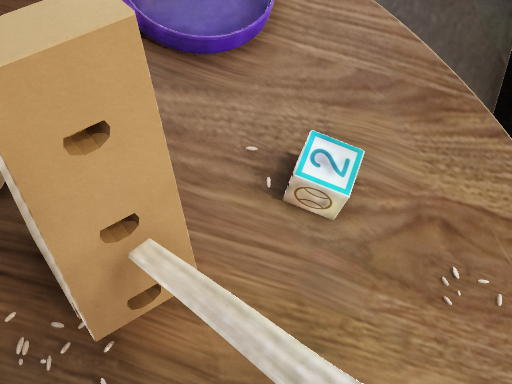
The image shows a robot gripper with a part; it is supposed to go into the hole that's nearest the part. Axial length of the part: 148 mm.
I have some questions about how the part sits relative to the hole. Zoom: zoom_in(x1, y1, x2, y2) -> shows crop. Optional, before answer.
zoom_in(80, 160, 270, 350)
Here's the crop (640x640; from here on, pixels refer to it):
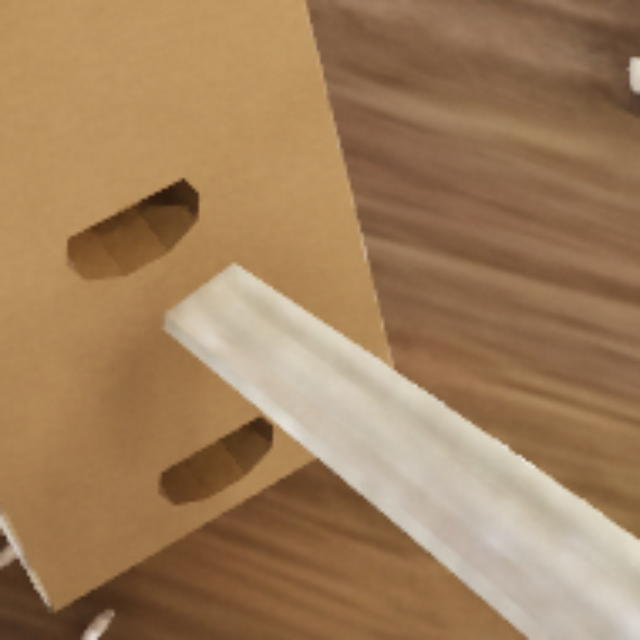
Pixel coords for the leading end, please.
[204, 299]
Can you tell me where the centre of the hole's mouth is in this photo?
[136, 236]
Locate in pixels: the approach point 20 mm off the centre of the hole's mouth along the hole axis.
[225, 358]
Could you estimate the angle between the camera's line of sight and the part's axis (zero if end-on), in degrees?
47°
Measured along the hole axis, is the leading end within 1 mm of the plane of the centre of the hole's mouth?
no
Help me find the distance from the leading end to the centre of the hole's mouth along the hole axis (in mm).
12 mm
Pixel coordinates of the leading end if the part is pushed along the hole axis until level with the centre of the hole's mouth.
[150, 227]
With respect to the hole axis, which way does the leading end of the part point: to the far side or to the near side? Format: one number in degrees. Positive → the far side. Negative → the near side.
+4
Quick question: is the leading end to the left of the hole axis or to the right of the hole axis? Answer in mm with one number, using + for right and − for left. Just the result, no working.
+2
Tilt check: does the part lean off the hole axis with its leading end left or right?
left
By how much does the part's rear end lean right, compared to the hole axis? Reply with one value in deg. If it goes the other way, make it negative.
+12
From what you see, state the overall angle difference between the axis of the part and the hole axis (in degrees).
12°
